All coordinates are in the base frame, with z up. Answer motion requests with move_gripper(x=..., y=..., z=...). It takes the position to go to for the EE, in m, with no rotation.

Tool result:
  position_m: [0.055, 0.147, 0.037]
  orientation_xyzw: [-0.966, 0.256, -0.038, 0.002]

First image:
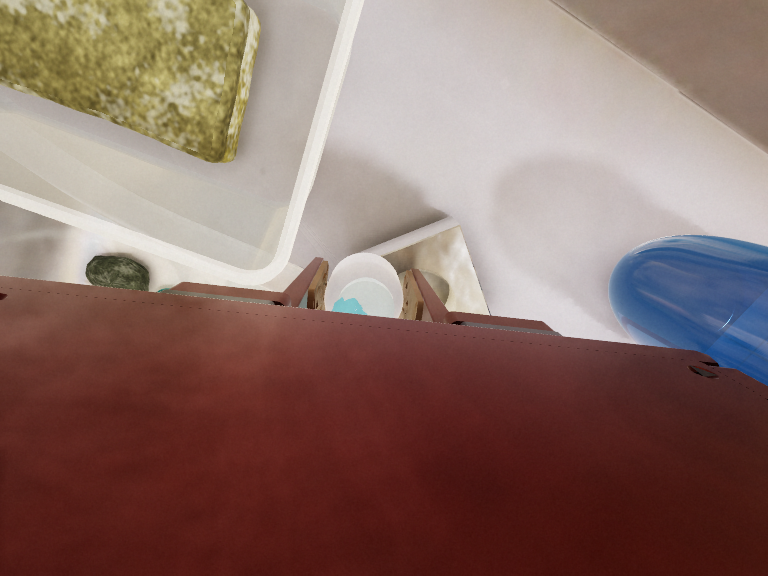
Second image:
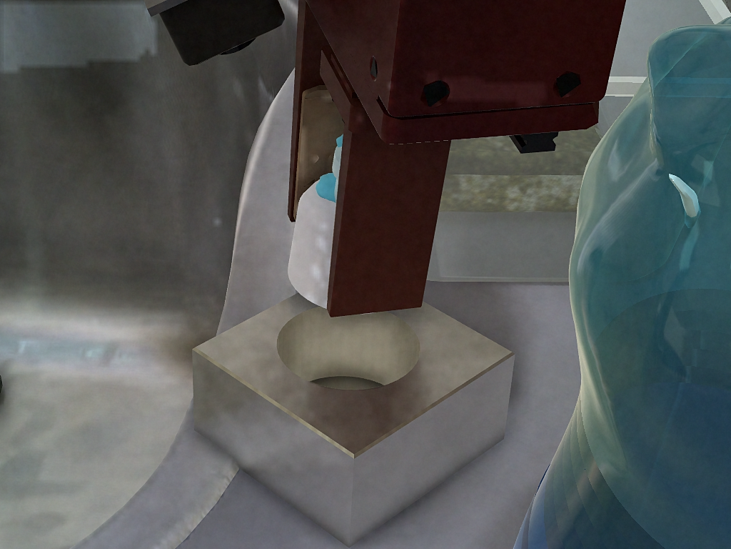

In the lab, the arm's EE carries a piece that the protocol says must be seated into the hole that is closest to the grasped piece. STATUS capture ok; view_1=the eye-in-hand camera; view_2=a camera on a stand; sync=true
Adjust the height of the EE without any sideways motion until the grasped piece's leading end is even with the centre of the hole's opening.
move_gripper(x=0.055, y=0.147, z=0.034)
